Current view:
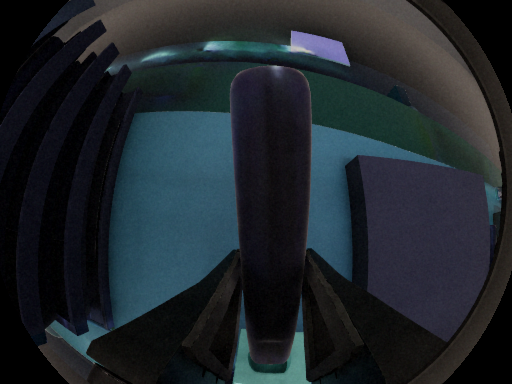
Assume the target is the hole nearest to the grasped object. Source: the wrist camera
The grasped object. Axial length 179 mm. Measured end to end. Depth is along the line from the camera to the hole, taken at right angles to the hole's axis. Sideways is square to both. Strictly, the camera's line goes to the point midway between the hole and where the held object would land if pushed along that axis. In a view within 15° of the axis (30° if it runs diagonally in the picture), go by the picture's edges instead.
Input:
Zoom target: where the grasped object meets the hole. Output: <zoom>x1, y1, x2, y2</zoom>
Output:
<zoom>170, 184, 370, 384</zoom>
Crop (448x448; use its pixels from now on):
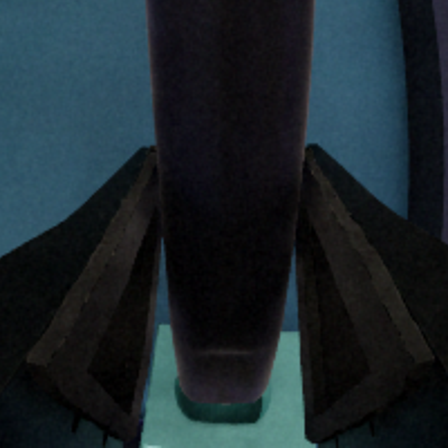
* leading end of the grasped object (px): (224, 373)
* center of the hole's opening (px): (224, 388)
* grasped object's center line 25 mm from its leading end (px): (225, 342)
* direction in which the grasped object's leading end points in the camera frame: [0.03, 0.97, 0.25]
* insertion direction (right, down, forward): [-0.11, 0.93, 0.34]
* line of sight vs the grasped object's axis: 26°
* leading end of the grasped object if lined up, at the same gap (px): (229, 378)
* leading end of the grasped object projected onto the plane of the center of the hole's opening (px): (219, 382)
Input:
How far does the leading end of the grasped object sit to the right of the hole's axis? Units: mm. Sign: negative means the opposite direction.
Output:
-2.7
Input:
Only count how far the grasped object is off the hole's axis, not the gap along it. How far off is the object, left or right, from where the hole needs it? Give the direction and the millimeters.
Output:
2.7 mm left
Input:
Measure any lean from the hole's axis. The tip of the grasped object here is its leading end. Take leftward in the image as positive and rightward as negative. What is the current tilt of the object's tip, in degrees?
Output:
-10°
